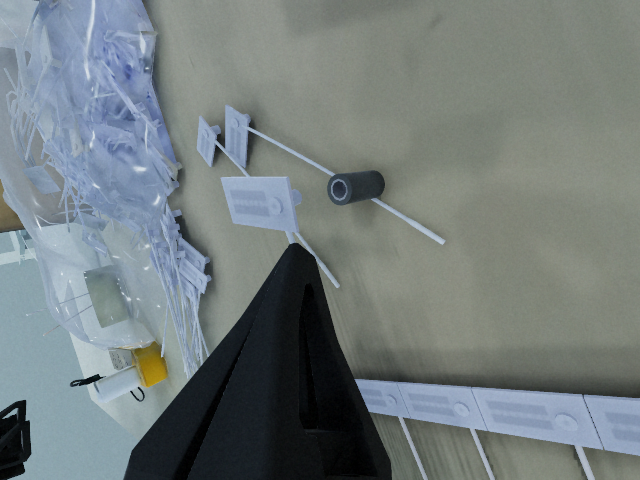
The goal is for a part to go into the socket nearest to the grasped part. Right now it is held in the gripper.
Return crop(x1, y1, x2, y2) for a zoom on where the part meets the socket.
crop(260, 150, 370, 260)
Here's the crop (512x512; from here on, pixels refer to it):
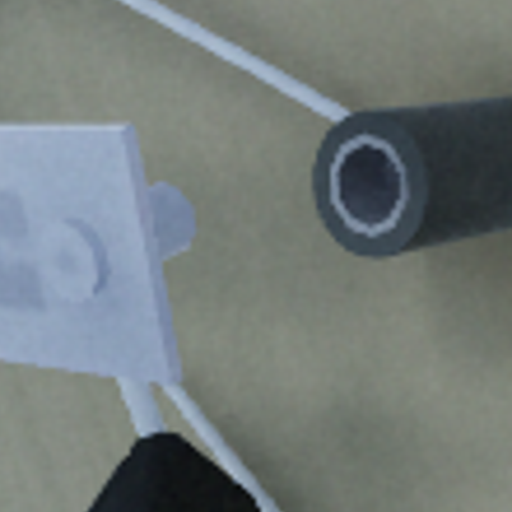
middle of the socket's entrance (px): [368, 185]
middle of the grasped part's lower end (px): [168, 217]
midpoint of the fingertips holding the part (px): [192, 474]
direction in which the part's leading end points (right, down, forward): [0.61, -0.39, 0.69]
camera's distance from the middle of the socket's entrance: 14.1 cm
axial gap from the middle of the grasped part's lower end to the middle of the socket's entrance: 0.0271 m
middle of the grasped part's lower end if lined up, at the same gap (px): [167, 218]
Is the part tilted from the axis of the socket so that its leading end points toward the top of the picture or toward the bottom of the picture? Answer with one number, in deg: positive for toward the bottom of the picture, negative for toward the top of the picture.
-10
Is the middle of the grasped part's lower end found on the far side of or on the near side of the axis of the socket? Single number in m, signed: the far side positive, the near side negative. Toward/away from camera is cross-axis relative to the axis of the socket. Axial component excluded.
-0.0002
